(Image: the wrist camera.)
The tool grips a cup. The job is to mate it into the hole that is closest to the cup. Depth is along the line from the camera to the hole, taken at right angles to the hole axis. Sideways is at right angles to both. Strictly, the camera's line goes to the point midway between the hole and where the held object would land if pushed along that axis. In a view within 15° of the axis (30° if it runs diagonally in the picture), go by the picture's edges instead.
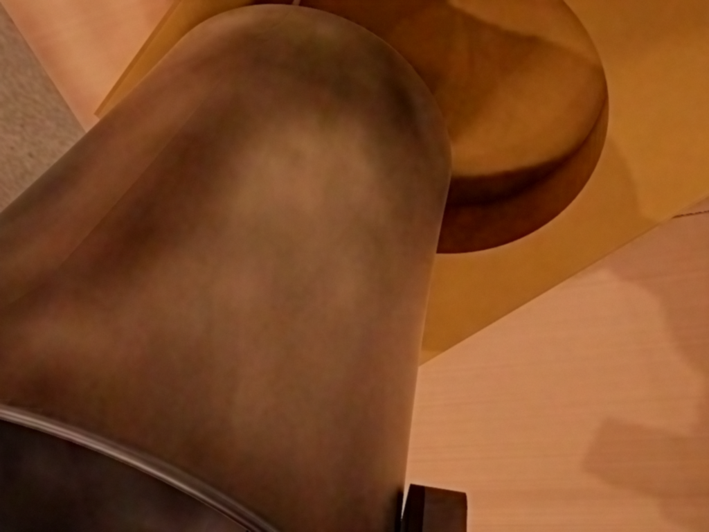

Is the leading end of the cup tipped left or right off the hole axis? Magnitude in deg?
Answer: 1° left
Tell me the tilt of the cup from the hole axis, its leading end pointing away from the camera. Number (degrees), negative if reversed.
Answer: -1
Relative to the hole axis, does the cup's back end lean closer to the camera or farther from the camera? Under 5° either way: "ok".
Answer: ok
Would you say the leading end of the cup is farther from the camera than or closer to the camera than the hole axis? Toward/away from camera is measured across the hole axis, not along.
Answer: farther
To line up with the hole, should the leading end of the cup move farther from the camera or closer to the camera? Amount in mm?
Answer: 14.8 mm closer
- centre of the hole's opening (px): [427, 118]
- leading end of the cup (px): [301, 145]
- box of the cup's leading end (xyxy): [161, 1, 450, 259]
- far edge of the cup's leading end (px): [262, 244]
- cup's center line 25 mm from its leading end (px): [261, 222]
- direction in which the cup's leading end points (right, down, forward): [0.23, -0.65, 0.72]
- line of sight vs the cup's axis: 37°
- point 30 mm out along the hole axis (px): [395, 211]
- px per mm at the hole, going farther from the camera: 4.6
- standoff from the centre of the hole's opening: 4.5 mm
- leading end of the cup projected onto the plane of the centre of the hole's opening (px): [308, 133]
